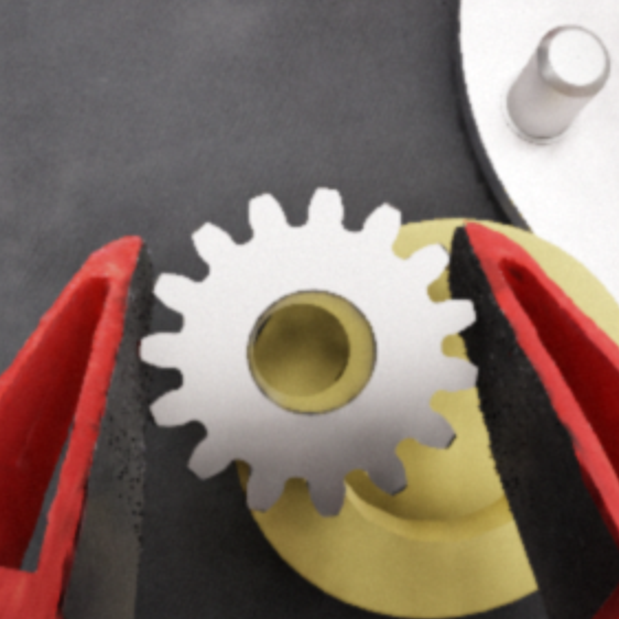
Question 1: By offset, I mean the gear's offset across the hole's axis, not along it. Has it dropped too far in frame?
No
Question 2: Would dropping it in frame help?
Yes
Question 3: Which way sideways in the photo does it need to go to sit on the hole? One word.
right
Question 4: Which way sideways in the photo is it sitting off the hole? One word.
left
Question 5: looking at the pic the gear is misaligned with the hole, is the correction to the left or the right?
to the right
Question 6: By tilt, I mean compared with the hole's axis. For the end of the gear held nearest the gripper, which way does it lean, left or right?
right
